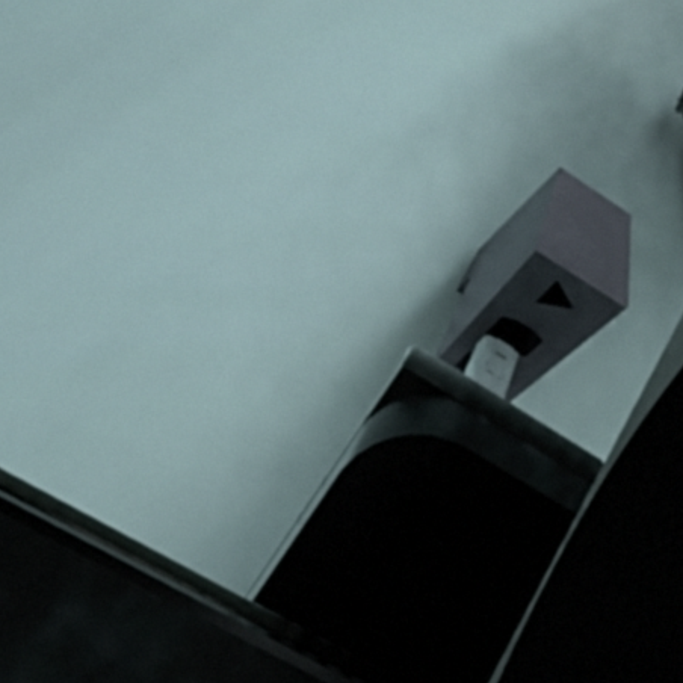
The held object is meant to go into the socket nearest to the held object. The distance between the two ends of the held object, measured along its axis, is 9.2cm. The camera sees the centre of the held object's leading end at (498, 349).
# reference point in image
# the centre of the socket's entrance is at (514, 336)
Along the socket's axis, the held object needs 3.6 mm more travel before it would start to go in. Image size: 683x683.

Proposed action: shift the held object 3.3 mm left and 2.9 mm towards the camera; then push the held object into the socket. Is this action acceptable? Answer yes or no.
No. That move goes the wrong way. Swing the held object's tail end 3° right and 4° towards the camera, pivoting on its leading end. Shift the held object 3.3 mm right and 2.9 mm towards the camera. Then slide it straight in.
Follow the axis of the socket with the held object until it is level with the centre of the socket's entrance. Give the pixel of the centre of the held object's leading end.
(501, 339)
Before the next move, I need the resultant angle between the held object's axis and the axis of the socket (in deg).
5°
